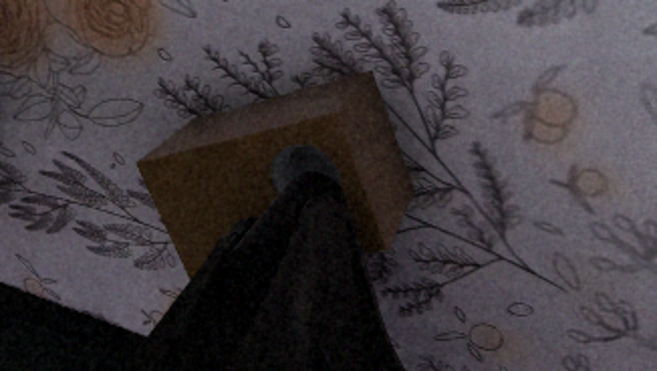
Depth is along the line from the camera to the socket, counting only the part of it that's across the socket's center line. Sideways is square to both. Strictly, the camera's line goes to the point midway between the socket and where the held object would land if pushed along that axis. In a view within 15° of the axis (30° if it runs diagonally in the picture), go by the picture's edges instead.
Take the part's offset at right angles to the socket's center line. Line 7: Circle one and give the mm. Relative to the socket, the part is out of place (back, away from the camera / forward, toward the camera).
Back, away from the camera, 3 mm
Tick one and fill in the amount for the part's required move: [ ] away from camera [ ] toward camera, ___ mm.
Toward camera, 3 mm
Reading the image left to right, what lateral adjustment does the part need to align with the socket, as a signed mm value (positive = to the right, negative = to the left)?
-5 mm
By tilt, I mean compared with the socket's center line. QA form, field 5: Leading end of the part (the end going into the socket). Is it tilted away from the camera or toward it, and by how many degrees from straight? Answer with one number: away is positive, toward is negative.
6°
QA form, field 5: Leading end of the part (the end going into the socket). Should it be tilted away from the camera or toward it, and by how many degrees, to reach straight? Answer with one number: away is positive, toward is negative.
-6°
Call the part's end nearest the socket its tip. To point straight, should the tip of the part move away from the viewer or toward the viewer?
toward
